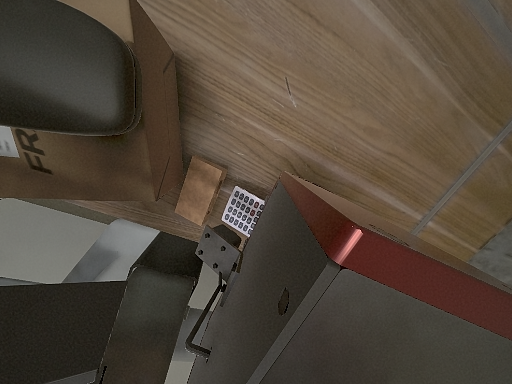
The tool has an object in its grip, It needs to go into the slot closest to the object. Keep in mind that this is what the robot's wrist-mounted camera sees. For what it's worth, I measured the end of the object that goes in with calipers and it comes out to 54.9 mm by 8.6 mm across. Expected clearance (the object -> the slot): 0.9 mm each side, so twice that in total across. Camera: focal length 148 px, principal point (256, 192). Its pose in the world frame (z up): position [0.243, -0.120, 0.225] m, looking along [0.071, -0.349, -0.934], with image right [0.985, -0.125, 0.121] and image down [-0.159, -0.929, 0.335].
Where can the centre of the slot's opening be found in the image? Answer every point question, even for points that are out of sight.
(214, 197)
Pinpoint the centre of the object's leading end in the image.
(228, 202)
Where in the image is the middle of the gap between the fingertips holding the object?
(264, 225)
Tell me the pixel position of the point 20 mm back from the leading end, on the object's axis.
(240, 209)
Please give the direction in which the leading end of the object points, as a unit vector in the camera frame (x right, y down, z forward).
[-0.86, -0.46, 0.24]
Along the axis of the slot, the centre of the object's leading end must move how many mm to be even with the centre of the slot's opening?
20.4 mm
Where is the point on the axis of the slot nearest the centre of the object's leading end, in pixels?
(227, 203)
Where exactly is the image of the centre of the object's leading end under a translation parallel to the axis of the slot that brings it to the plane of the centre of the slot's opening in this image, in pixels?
(215, 195)
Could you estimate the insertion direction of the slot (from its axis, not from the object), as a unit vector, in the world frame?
[-0.80, 0.50, -0.32]
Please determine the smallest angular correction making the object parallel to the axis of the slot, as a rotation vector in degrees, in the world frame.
[5, 8, -1]
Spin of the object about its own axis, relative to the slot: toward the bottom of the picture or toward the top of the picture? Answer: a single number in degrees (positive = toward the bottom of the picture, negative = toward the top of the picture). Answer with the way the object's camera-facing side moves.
-1
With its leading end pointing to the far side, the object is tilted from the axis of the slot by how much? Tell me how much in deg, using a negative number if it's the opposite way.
9
